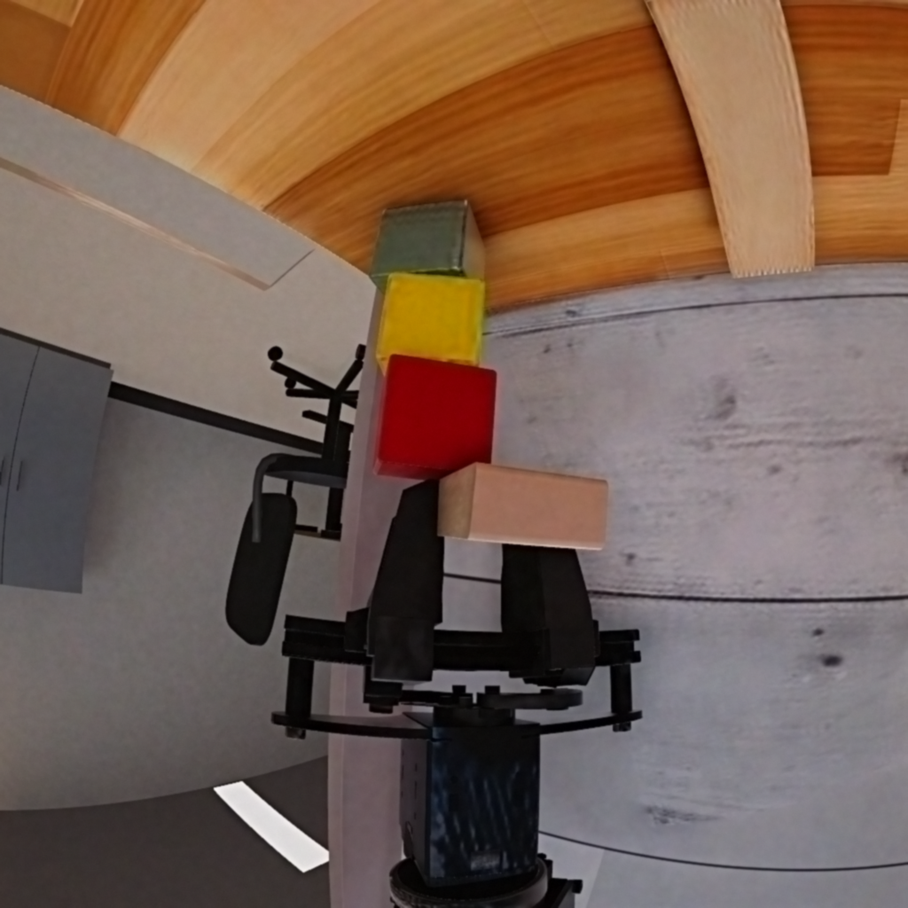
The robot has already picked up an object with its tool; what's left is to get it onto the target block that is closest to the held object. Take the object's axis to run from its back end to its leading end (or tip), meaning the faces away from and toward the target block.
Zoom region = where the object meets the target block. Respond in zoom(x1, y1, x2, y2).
zoom(250, 320, 650, 720)
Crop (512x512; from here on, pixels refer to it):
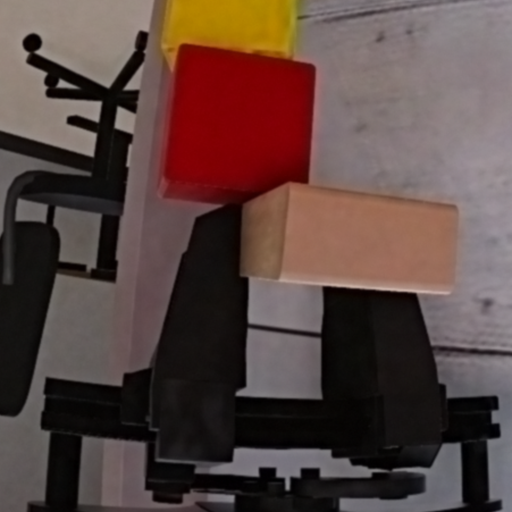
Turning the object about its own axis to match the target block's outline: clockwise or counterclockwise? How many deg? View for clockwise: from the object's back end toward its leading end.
0.2° counterclockwise
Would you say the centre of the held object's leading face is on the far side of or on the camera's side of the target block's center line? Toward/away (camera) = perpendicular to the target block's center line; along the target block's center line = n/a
far side
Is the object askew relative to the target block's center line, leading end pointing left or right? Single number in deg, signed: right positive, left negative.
0.9
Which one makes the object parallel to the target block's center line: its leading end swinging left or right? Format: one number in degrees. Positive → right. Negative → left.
-0.9
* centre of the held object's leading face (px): [295, 215]
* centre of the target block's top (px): [225, 198]
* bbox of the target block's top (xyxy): [155, 180, 309, 211]
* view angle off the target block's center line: 82.6°
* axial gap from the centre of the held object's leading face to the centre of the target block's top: 2 mm
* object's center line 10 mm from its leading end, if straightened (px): [291, 259]
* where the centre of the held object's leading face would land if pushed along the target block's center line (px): [296, 206]
